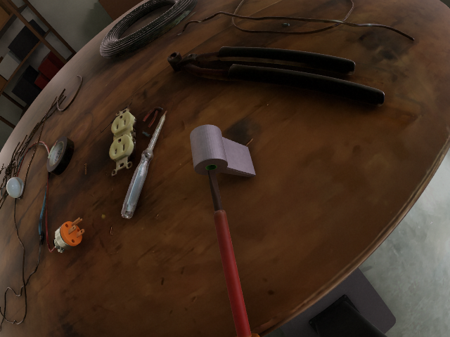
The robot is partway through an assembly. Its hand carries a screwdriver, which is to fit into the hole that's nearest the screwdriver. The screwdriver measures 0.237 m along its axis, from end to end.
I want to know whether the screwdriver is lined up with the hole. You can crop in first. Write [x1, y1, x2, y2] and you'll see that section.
[160, 140, 260, 240]
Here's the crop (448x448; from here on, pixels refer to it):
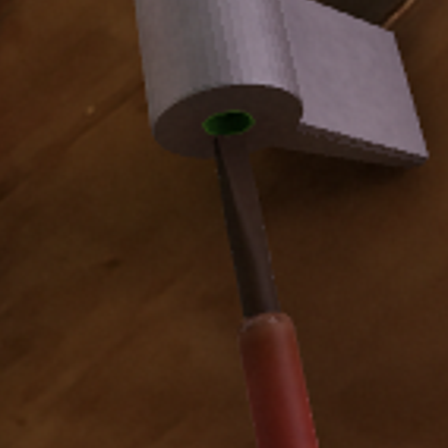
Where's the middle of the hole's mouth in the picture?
[228, 123]
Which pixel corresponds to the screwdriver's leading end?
[228, 138]
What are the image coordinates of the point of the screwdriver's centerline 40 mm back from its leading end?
[274, 377]
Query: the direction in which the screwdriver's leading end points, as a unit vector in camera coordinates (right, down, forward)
[-0.19, -0.87, 0.45]
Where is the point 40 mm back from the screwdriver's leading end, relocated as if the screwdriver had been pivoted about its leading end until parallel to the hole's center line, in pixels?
[273, 377]
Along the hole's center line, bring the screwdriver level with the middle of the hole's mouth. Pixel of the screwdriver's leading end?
[227, 132]
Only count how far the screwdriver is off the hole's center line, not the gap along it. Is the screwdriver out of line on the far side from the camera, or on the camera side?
On the far side from the camera, 2.9 mm.
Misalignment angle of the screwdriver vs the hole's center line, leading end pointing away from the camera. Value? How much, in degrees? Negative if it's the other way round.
0
